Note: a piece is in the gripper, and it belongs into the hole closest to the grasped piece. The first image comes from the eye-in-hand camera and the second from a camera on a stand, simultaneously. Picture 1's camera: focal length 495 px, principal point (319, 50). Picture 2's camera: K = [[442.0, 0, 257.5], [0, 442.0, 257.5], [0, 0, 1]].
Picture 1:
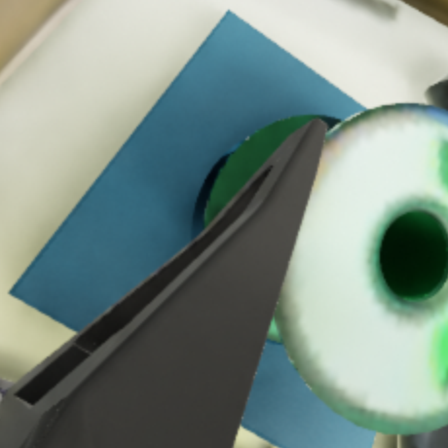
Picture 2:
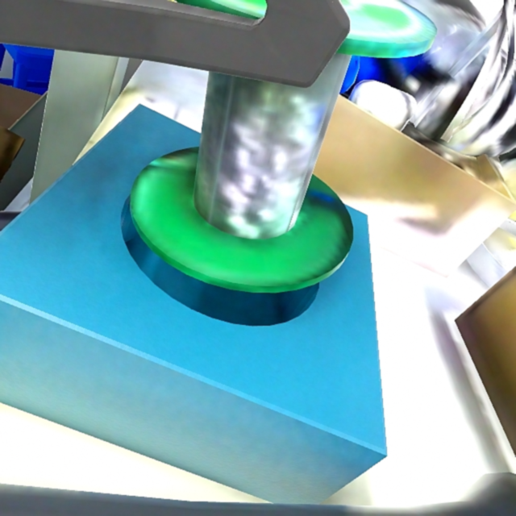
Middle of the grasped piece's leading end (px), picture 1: (311, 223)
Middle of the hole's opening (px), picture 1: (293, 228)
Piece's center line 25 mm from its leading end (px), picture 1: (339, 231)
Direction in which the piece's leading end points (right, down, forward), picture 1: [-0.38, 0.20, 0.90]
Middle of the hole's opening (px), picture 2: (227, 240)
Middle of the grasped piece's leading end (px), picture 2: (244, 210)
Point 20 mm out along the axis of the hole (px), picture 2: (247, 200)
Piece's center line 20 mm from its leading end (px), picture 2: (255, 163)
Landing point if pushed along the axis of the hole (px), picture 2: (228, 241)
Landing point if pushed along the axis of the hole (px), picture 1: (294, 227)
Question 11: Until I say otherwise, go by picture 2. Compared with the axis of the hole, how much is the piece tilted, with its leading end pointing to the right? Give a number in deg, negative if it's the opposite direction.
+12
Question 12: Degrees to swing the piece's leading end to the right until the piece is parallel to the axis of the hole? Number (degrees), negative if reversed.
-12
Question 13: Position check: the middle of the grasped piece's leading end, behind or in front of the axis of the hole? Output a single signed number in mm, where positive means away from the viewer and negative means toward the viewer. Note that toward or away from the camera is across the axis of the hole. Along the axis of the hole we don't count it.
-0.4
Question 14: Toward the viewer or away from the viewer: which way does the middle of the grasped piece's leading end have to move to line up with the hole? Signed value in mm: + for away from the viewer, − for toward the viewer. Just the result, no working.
+0.4
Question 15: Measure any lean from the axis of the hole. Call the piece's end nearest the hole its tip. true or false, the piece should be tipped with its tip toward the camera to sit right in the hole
true
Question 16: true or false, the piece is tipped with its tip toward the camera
false
